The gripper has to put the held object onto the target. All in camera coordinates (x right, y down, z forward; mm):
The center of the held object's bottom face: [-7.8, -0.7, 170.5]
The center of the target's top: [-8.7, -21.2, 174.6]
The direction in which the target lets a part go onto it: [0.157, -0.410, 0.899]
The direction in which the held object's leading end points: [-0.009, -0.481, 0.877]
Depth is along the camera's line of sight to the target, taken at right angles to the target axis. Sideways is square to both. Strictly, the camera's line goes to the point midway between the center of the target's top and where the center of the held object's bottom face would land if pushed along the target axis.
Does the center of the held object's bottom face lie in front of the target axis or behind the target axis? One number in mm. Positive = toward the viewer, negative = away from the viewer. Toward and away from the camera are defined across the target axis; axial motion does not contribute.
-13.5
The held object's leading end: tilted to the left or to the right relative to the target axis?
Left
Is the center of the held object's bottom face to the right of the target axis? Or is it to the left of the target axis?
Right
